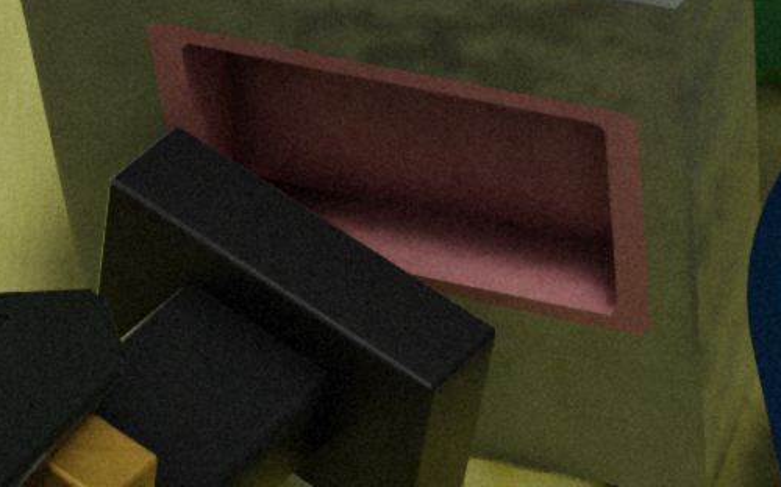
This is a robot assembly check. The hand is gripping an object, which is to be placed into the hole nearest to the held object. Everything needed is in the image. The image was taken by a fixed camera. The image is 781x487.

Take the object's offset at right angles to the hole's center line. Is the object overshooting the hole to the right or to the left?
left
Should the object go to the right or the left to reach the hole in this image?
The right
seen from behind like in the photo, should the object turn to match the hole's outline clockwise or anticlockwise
anticlockwise
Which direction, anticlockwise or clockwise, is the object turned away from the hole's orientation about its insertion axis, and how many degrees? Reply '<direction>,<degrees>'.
clockwise,10
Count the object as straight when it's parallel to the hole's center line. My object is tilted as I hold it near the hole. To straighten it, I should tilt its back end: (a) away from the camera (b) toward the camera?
a
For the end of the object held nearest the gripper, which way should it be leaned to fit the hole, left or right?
right
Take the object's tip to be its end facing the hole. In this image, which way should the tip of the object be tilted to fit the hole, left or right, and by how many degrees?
Left, 18 degrees
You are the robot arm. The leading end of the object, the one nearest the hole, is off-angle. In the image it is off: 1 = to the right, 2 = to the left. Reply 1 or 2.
1
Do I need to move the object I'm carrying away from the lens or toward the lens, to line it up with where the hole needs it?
I need to move it toward the lens.
